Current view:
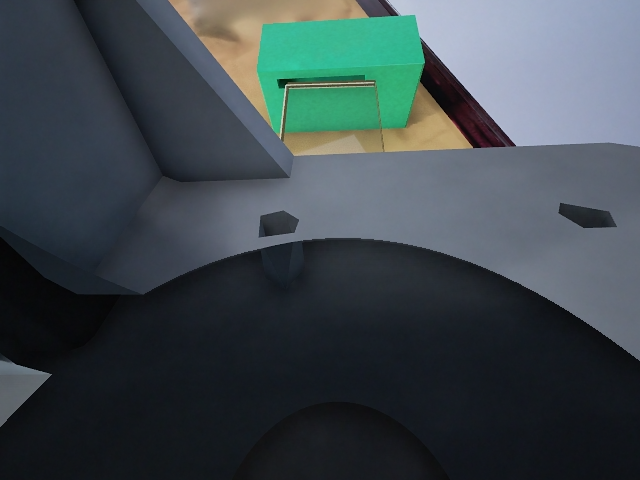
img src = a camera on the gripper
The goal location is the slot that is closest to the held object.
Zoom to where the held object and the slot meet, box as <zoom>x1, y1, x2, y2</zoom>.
<zoom>210, 0, 450, 240</zoom>
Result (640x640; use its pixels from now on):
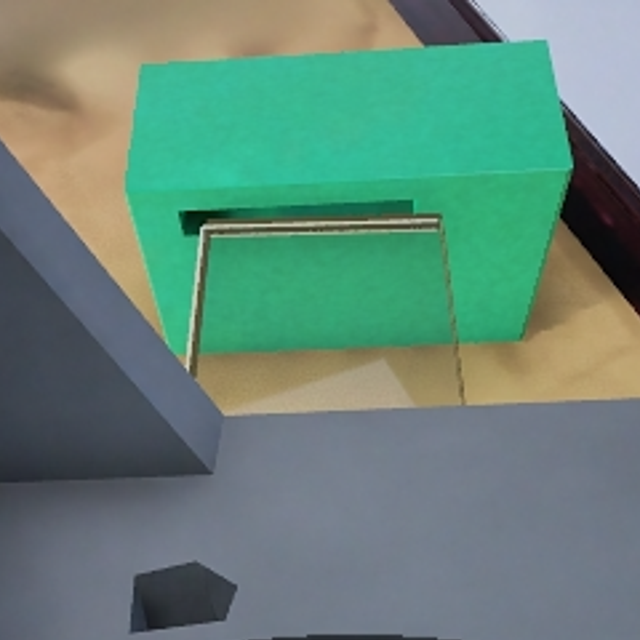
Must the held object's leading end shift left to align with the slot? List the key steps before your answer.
Leading end at [322, 219], slot at [297, 218]
Gap along the axis ≈ 16.9 mm
Pushed straight in, it lands at [321, 165]
Its miss has a component of 24.1 px right
Scale that way ≈ 4.33 px/mm
Offset = 24.1 / 4.33 = 5.6 mm
Answer: Yes
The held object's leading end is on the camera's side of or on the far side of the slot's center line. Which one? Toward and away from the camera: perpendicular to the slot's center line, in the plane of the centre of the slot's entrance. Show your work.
Leading end at [322, 219], slot at [297, 218]
Gap along the axis ≈ 16.9 mm
Pushed straight in, it lands at [321, 165]
Its miss has a component of 52.2 px towards the camera
Scale that way ≈ 4.02 px/mm
Offset = 52.2 / 4.02 = 13.0 mm
Answer: Camera's side
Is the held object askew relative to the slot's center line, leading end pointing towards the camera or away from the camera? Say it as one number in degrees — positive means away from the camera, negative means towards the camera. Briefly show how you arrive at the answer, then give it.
If it were straight, the held object would be seen about 38° from end-on
It's seen about 35° from end-on
Its tail end leans 38 - 35 = 3° towards the camera, so its leading end points away from the camera
Answer: 3
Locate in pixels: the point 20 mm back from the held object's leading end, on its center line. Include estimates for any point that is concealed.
[322, 284]
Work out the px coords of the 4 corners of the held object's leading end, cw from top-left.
[205, 219], [441, 209], [439, 218], [206, 228]
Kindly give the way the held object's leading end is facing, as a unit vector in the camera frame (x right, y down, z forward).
[0.01, -0.90, 0.43]
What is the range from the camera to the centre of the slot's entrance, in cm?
20.9 cm
